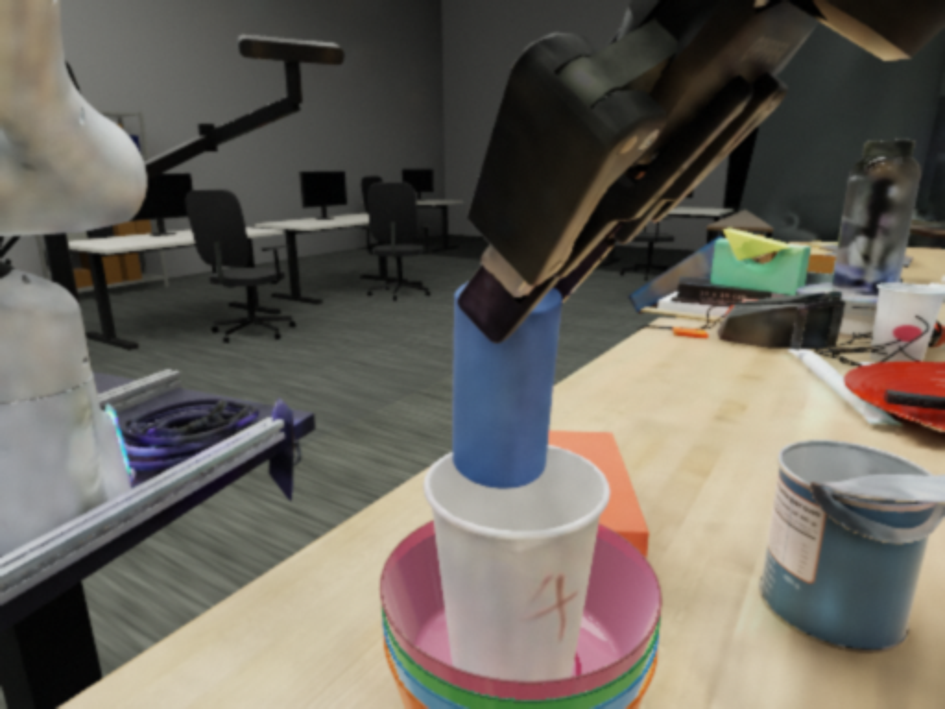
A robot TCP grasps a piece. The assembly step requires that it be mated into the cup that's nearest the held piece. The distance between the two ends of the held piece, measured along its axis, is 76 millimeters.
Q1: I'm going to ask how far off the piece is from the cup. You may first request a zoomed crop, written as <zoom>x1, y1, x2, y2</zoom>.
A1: <zoom>290, 210, 700, 620</zoom>
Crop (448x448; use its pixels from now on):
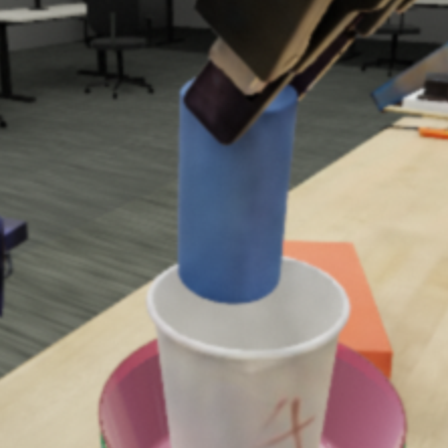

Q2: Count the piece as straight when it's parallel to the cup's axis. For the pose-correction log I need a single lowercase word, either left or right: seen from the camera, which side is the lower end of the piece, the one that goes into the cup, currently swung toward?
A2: left

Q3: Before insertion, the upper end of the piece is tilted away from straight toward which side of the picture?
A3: Right

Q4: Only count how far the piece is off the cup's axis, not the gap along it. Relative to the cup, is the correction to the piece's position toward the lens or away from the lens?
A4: Toward the lens

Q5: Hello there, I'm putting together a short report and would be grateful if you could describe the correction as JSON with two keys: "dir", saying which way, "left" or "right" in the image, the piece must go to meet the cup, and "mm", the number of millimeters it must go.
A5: {"dir": "right", "mm": 7.0}

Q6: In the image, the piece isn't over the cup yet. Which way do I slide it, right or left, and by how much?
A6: Right, 7.0 mm

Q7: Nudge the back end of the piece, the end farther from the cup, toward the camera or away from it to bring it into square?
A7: Away from it

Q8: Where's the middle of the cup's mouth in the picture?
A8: (246, 294)

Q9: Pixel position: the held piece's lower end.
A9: (229, 271)

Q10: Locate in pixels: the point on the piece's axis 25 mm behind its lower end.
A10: (233, 217)

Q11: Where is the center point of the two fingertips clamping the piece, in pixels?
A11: (237, 105)

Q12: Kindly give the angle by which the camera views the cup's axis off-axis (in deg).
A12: 62°

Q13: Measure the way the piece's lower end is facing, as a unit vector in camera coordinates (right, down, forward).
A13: [-0.04, 0.89, 0.46]

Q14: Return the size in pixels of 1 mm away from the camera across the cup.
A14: 1.2

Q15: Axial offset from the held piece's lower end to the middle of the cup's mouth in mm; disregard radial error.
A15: 6.8 mm

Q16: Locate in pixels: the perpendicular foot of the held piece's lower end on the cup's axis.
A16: (247, 278)

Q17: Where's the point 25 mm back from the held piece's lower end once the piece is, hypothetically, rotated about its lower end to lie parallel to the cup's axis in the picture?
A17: (229, 211)

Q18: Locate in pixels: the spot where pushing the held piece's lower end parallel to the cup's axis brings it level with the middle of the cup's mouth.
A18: (228, 287)

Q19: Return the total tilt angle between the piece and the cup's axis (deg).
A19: 11°
